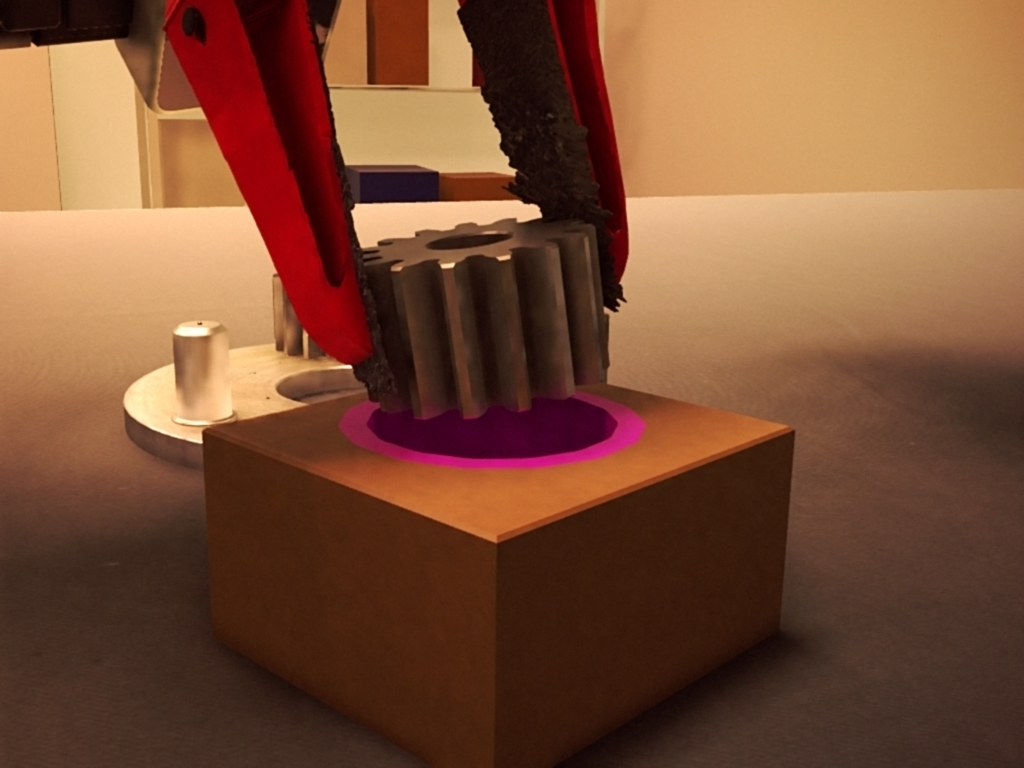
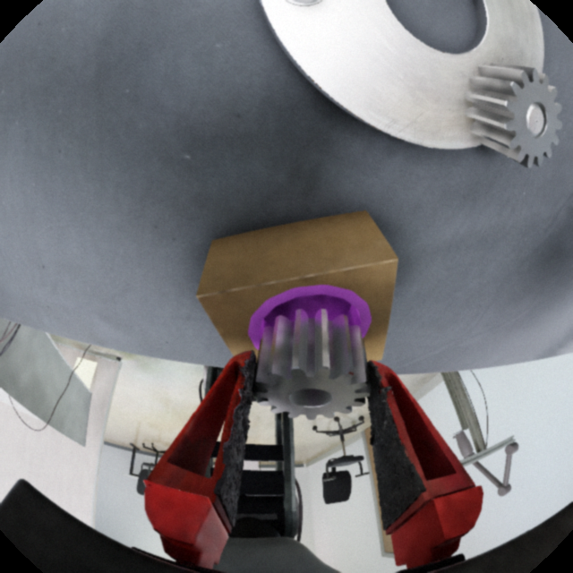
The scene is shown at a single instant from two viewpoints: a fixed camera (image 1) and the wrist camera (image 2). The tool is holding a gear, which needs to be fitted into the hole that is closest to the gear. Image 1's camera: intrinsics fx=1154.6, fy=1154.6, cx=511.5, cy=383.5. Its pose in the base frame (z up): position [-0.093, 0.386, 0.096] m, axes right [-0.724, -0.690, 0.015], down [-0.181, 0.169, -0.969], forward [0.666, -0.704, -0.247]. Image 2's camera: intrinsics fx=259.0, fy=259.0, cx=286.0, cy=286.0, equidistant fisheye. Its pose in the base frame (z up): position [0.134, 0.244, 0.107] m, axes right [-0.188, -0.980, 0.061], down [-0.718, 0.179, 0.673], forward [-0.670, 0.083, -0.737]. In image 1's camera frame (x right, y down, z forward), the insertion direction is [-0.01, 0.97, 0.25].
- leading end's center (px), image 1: (489, 380)
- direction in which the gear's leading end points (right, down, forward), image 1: [0.13, 0.95, 0.28]
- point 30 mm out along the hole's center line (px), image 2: (320, 395)
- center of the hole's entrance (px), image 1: (492, 420)
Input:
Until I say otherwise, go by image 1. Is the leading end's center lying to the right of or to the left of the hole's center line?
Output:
left
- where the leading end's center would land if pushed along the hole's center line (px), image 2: (310, 330)
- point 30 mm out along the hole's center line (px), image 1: (494, 251)
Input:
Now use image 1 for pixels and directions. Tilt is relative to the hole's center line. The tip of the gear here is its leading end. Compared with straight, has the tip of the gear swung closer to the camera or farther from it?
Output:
farther
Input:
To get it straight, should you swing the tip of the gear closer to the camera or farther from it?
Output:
closer
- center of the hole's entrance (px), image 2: (310, 331)
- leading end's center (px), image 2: (312, 344)
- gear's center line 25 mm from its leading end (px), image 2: (311, 399)
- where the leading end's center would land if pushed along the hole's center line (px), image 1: (488, 420)
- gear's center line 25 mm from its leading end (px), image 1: (469, 239)
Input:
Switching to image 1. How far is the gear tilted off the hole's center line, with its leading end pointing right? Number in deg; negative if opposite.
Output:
+8
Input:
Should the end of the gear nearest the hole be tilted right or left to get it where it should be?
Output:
left
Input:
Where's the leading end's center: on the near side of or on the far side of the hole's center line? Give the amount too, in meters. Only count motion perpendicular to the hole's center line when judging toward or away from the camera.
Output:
far side, 0.0002 m
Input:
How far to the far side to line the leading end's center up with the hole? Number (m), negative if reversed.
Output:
-0.0002
